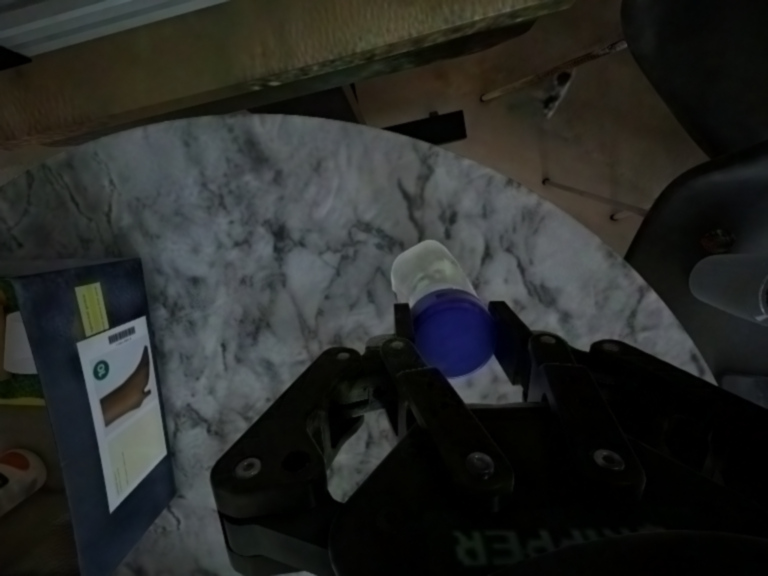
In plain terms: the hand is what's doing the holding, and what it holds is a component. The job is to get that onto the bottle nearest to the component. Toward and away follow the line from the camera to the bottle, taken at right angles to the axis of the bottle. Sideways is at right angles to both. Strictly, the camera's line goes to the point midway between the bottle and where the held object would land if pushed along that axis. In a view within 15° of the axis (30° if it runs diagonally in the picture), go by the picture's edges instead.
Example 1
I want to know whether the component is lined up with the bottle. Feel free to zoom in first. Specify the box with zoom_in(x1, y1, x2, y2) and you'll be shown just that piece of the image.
zoom_in(360, 250, 520, 410)
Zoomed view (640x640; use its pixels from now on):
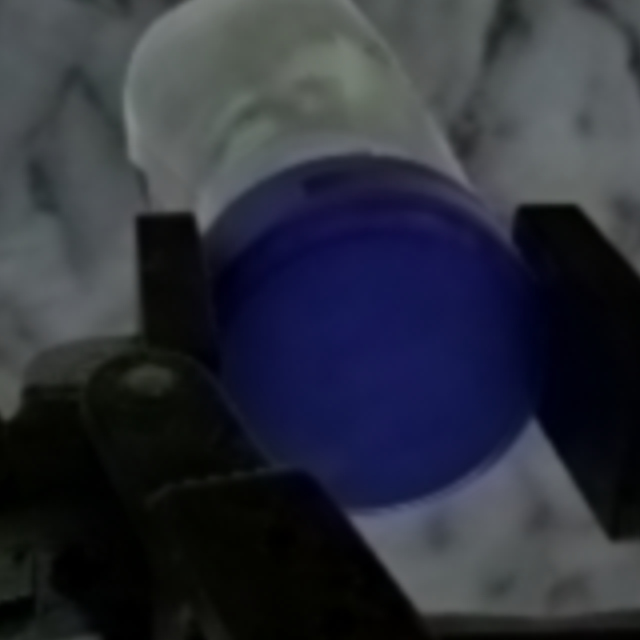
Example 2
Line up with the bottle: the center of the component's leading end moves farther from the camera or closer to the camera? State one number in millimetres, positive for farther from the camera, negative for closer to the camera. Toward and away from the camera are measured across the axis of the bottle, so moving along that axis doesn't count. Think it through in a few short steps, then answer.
Leading end at [346, 303], bottle at [330, 267]
Gap along the axis ≈ 34.6 mm
Pushed straight on, it lands at [319, 231]
Its miss has a component of 37.6 px closer to the camera
Scale that way ≈ 6.74 px/mm
Offset = 37.6 / 6.74 = 5.6 mm
Final answer: 5.6
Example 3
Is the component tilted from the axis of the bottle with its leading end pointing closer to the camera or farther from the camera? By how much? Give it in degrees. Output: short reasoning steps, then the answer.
If it were straight, the component would be seen about 18° from end-on
It's seen about 29° from end-on
Its back end leans 29 - 18 = 11° farther from the camera, so its leading end points closer to the camera
Final answer: Closer, 11 degrees
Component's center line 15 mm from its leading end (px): [369, 366]
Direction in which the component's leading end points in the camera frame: [-0.01, -0.37, 0.93]
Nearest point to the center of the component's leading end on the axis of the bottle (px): [359, 345]
